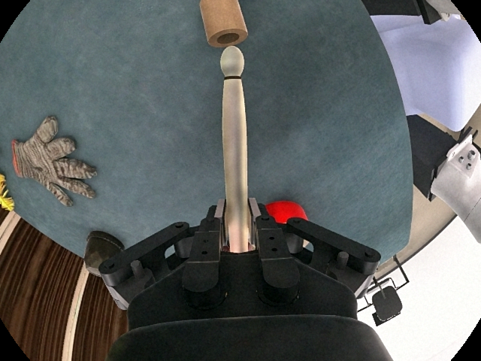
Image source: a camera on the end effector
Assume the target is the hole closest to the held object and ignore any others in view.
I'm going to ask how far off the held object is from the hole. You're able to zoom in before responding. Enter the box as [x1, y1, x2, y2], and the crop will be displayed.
[180, 0, 330, 150]
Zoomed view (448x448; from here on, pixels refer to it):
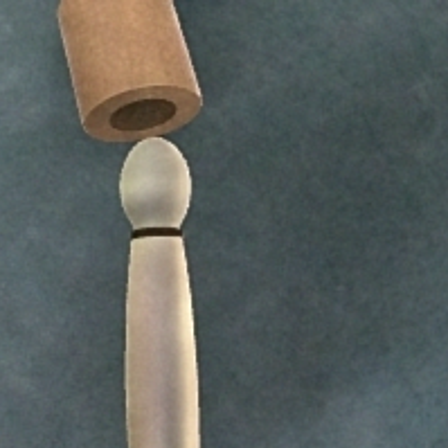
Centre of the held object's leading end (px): [154, 138]
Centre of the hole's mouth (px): [142, 115]
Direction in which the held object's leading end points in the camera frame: [-0.03, -0.91, -0.41]
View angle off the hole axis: 62°
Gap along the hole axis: 12.2 mm
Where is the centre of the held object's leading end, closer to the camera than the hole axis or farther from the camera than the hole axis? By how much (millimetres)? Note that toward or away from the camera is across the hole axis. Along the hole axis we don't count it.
Closer, 10.9 mm
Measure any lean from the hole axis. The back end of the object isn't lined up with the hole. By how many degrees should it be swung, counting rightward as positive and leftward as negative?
+11°
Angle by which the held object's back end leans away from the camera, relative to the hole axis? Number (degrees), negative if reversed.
+9
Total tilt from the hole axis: 14°
